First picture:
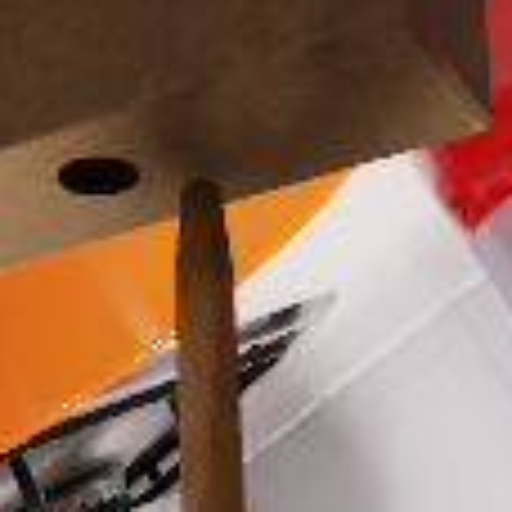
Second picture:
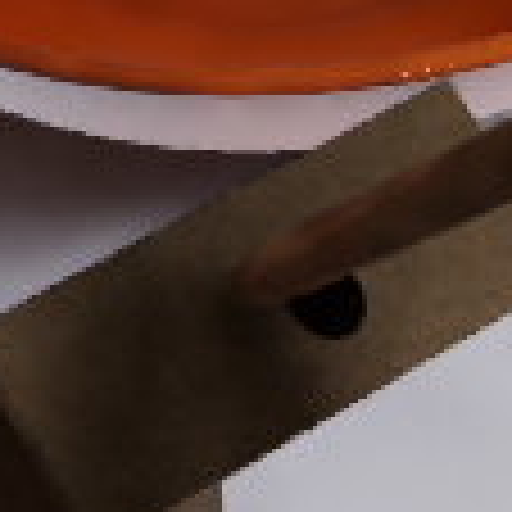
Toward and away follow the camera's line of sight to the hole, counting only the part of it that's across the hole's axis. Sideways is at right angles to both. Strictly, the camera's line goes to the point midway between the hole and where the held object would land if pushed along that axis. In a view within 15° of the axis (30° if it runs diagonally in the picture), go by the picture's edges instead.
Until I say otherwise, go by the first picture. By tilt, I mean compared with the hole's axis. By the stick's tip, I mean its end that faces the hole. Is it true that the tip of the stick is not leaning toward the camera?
Yes
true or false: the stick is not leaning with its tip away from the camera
false
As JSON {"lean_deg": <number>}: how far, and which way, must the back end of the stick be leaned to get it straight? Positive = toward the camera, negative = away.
{"lean_deg": -4}
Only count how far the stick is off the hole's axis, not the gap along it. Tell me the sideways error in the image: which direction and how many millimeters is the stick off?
Right, 8.6 mm
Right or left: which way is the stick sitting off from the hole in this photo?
right
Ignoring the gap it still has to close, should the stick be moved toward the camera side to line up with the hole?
No
